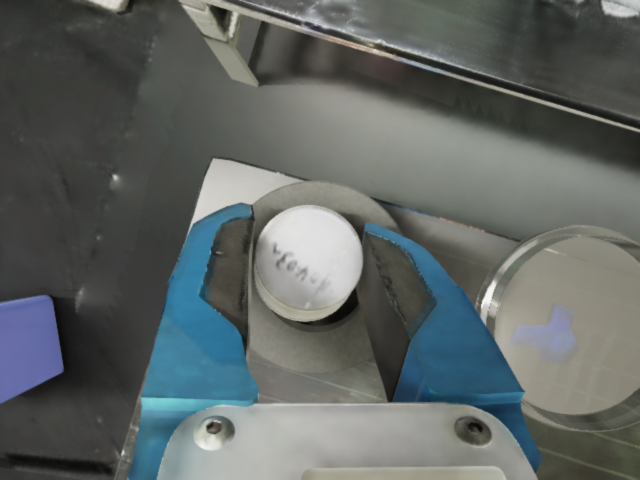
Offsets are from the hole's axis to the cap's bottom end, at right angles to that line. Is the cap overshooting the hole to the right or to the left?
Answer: left
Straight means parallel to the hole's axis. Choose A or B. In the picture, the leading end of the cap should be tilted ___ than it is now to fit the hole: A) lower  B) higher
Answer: B
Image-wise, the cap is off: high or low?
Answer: High
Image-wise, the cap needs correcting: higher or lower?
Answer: Lower
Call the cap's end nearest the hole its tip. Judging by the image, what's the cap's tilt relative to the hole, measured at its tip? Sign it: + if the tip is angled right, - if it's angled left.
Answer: -8°
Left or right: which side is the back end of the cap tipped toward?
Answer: Right
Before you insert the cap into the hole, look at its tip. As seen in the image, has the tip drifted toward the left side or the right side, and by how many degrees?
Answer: The left side, 8 degrees
